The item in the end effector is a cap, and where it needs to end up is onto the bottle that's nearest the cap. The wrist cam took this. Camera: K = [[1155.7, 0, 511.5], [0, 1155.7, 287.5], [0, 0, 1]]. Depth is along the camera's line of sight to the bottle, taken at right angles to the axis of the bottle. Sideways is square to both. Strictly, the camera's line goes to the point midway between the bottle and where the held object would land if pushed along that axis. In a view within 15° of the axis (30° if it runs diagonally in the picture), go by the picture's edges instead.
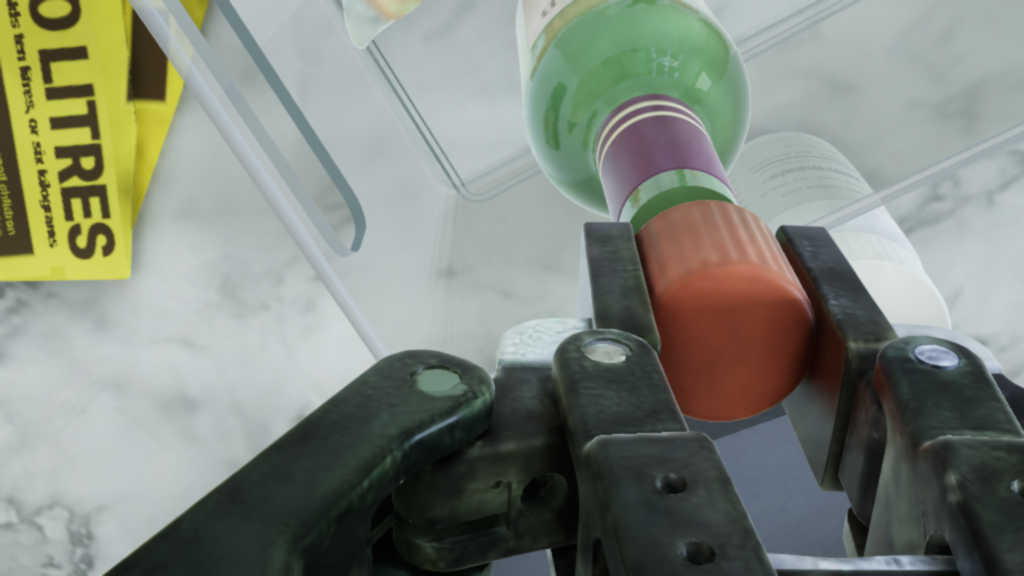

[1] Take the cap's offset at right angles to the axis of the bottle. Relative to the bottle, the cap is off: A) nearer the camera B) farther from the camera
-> A
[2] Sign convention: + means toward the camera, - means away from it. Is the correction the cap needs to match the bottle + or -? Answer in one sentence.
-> The correction is -.
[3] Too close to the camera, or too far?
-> Too close.
